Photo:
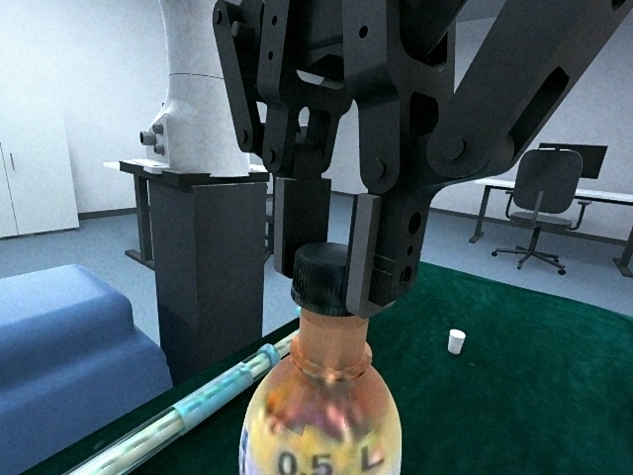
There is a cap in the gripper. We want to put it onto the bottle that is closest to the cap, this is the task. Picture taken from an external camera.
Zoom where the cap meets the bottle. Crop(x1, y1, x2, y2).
crop(270, 250, 390, 370)
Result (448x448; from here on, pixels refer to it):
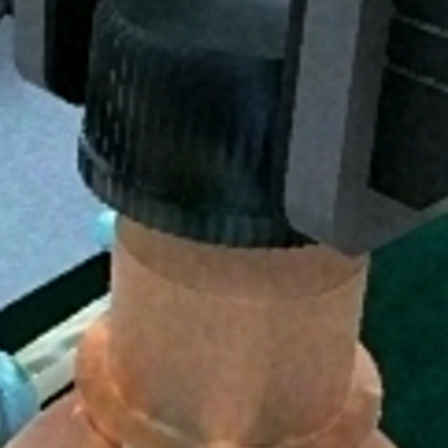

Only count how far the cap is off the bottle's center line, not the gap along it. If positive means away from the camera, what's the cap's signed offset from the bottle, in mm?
+4 mm

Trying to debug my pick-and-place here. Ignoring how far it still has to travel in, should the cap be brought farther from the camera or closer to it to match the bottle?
Closer
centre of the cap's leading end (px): [228, 173]
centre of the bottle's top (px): [241, 226]
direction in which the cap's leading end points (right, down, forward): [-0.10, 0.96, 0.25]
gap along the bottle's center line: 4 mm
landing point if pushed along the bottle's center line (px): [225, 205]
